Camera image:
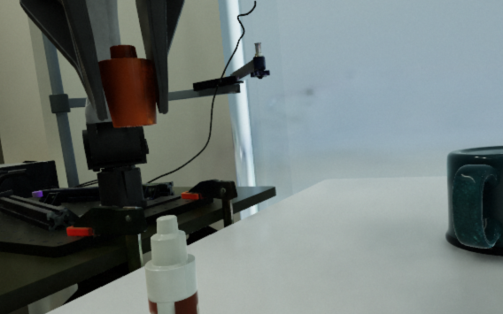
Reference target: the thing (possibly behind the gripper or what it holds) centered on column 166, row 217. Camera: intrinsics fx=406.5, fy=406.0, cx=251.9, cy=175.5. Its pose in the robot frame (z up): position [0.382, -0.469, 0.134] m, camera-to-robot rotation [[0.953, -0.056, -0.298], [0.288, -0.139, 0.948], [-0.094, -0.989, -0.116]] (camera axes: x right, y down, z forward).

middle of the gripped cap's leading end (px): [135, 126]
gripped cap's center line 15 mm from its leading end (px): [130, 82]
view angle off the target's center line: 79 deg
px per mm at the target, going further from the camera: 0.6
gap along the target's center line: 31.5 mm
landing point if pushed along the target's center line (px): [146, 213]
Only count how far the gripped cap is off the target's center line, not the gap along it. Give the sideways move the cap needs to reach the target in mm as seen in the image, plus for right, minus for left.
+6.5 mm
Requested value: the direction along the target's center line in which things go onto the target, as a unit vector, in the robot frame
[0.00, 0.00, -1.00]
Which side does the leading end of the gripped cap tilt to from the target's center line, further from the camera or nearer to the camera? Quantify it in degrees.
0 deg
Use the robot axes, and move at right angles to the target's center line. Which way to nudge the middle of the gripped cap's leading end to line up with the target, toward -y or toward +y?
-y
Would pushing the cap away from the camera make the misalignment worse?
Yes
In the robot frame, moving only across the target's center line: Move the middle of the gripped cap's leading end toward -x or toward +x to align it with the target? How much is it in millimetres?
11.8 mm +x
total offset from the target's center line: 13.7 mm
